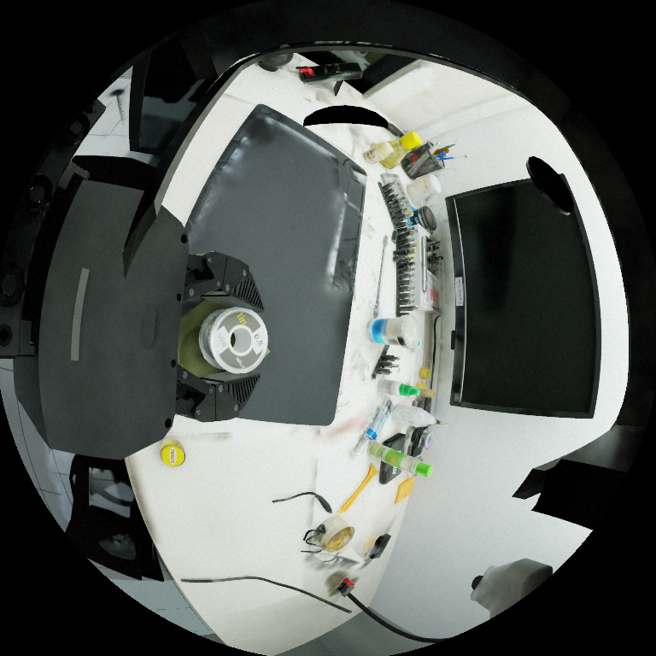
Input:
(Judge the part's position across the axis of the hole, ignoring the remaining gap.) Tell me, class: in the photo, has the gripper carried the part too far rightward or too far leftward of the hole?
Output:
It has carried it too far rightward.
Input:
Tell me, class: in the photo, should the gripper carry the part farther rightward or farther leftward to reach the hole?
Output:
It should carry it farther leftward.
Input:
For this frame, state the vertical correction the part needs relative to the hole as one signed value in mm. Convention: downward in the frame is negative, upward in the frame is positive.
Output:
-14.6 mm
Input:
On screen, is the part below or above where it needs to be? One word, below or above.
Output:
above
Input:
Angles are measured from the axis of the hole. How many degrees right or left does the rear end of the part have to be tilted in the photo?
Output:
13° left.
